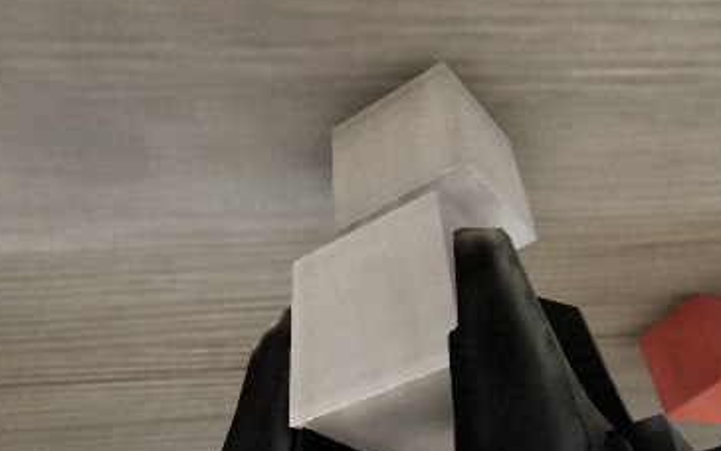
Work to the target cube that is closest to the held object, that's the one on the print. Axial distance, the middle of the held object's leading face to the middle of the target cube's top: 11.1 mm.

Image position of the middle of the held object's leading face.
[410, 265]
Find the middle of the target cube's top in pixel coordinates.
[439, 236]
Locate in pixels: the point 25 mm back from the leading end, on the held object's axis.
[426, 404]
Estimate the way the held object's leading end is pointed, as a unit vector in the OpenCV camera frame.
[-0.08, -0.75, 0.66]
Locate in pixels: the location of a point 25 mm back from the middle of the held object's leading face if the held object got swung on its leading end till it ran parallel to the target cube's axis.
[427, 403]
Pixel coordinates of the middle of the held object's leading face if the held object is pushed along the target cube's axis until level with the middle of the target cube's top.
[404, 216]
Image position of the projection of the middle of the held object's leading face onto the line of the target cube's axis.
[447, 284]
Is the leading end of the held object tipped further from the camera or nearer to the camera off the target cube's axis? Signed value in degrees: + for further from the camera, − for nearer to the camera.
-1
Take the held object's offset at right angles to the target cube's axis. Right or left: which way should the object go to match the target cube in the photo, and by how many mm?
Right, 6 mm
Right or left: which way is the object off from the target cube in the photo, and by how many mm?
Left, 6 mm
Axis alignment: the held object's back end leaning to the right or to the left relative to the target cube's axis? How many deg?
0°
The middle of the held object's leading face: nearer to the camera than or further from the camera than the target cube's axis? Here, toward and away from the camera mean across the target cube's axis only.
Nearer
